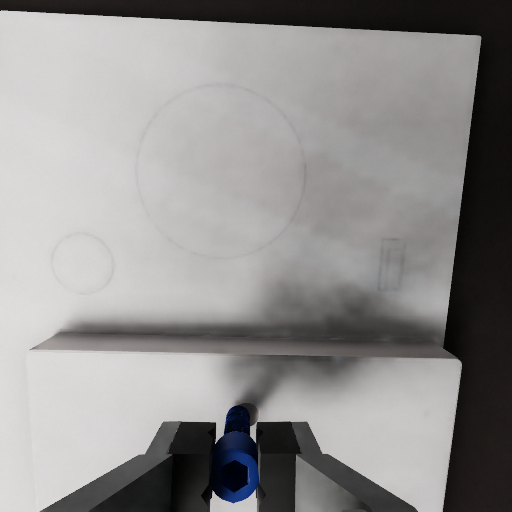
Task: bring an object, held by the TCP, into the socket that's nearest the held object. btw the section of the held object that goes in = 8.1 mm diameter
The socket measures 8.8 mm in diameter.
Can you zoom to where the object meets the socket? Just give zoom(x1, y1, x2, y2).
zoom(170, 332, 350, 512)
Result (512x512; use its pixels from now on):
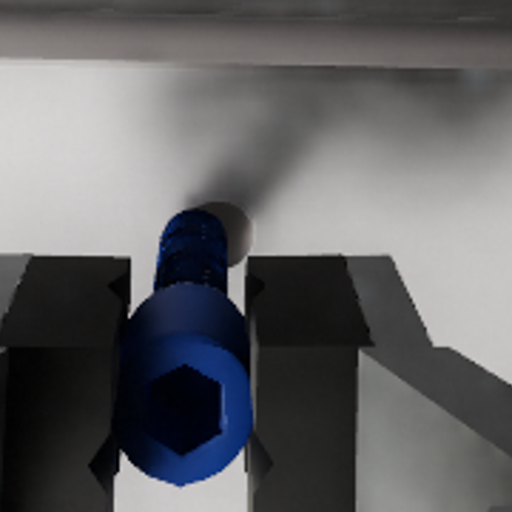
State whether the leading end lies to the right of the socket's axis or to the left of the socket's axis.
Left
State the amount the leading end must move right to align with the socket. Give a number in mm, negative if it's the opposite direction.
2.9
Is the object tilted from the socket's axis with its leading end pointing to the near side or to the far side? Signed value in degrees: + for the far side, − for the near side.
11
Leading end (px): (193,240)
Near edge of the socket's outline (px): (218,202)
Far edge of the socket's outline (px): (215,270)
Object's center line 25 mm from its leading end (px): (184,383)
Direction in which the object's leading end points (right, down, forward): [-0.03, 0.07, 1.00]
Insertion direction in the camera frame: [-0.02, -0.12, 0.99]
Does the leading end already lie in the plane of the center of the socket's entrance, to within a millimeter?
Yes
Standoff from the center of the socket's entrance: 1.0 mm
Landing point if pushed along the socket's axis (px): (194,235)
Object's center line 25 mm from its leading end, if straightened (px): (181,434)
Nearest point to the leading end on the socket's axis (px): (216,242)
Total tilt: 11 degrees
